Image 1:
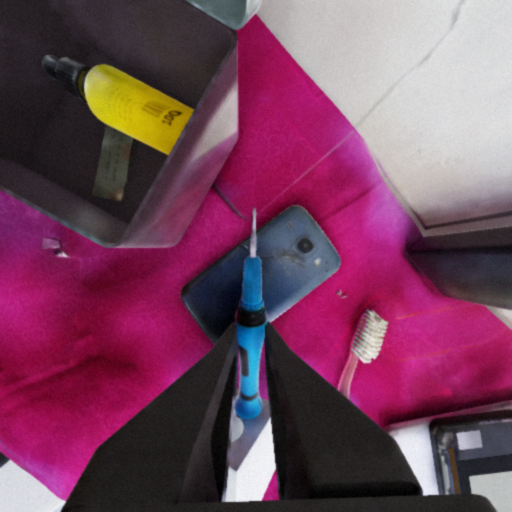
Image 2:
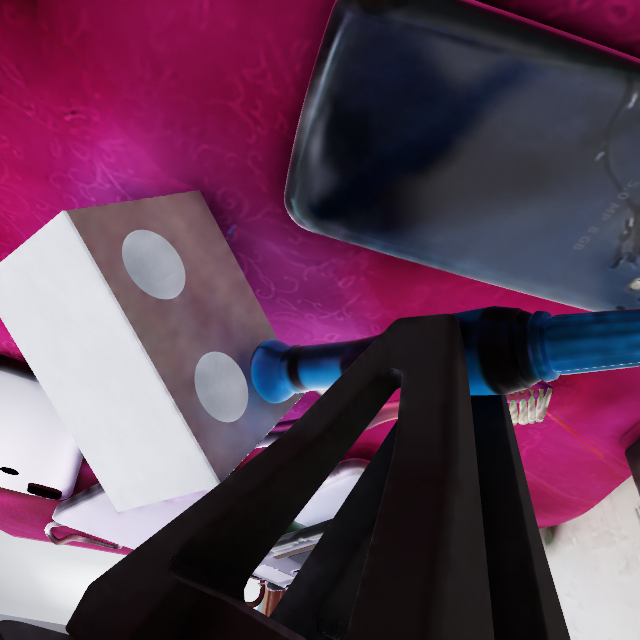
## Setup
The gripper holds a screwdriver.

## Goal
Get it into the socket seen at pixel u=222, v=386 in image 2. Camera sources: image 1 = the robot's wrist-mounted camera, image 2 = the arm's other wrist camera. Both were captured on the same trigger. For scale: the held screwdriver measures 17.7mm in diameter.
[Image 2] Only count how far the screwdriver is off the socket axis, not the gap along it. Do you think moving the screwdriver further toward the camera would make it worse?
No
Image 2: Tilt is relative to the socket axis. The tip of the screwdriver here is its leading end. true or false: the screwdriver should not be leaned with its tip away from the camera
true
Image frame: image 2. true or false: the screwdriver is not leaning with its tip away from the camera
false
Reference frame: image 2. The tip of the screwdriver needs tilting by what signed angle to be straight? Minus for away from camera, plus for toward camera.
+11.3°
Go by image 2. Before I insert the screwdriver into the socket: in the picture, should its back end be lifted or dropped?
Lifted
